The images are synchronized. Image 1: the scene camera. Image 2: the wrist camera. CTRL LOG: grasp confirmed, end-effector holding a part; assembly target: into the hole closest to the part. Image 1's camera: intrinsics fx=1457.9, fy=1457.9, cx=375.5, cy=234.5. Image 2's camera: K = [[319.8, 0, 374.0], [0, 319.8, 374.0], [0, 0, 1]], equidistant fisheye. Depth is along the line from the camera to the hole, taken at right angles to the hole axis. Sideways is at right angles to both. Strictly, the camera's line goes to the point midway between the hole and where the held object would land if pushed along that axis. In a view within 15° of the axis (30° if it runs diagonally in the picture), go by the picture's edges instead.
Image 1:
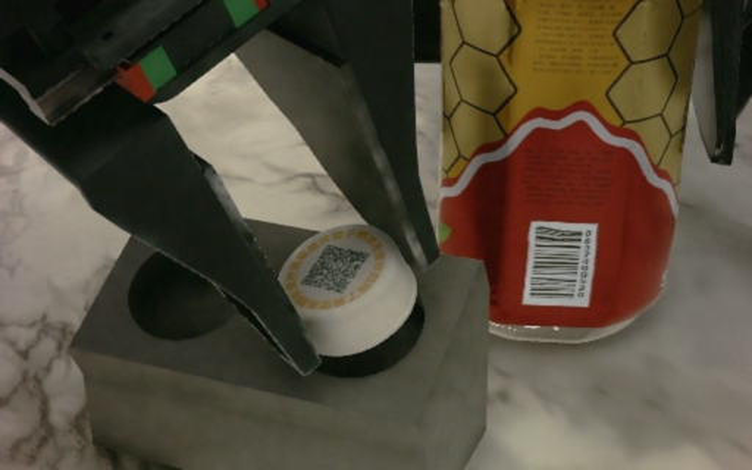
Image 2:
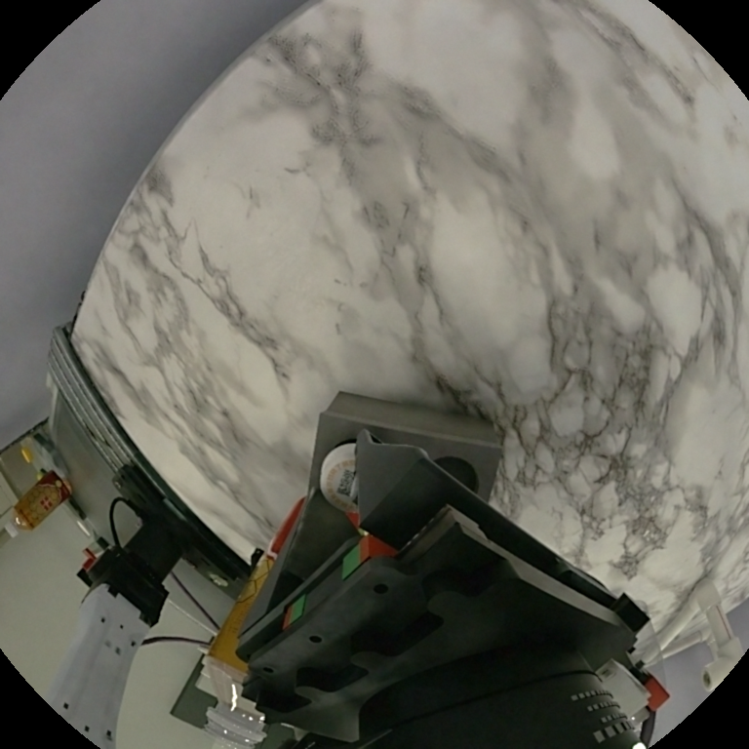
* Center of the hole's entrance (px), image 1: (358, 321)
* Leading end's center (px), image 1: (354, 304)
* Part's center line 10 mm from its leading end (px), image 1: (339, 276)
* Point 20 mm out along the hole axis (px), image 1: (340, 270)
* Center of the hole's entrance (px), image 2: (356, 469)
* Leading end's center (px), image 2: (354, 473)
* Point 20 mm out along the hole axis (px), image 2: (348, 482)
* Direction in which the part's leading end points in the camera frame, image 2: [-0.05, -0.10, 0.99]
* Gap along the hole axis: 6 mm
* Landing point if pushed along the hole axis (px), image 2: (356, 470)
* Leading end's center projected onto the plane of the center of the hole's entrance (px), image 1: (359, 319)
